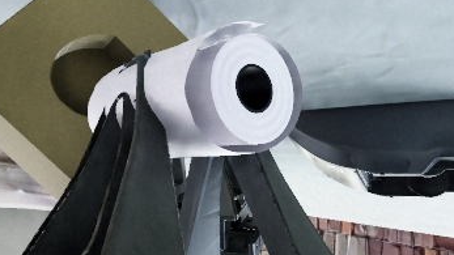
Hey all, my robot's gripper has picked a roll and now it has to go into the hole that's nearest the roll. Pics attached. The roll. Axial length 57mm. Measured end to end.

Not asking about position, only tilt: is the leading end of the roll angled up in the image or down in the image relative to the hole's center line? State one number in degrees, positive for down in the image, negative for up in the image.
-9

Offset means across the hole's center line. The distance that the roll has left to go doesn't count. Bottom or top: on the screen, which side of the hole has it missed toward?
bottom

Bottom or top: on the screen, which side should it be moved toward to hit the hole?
top

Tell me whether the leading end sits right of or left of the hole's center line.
right

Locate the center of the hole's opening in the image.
(100, 76)

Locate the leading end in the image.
(138, 111)

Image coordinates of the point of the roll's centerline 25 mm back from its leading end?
(176, 102)

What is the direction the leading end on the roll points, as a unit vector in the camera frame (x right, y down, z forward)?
[-0.50, 0.17, 0.85]

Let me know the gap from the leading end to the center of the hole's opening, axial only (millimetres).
19.7

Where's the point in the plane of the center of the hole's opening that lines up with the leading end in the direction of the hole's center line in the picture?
(117, 124)

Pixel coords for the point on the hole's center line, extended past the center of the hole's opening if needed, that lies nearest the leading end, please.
(119, 58)

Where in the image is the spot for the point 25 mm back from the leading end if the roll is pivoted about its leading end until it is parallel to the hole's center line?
(171, 89)
